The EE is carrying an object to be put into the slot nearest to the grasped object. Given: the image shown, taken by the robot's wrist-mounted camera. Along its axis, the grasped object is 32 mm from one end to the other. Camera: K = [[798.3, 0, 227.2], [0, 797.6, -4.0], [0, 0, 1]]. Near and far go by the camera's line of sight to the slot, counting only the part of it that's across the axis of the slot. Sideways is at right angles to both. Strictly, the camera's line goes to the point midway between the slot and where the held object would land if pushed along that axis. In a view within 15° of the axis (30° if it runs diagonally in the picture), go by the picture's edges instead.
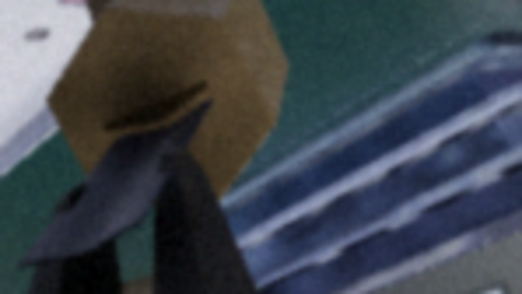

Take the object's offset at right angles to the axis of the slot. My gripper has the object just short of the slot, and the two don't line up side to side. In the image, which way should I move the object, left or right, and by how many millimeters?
Left, 1.8 mm
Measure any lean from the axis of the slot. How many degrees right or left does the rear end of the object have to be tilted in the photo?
2° right.
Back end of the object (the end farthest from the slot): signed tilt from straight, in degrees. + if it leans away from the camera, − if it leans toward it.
5°
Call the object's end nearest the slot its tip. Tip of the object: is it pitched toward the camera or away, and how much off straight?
Toward, 5°
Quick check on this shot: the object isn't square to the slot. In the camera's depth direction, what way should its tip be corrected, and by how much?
Away from the camera, 5°
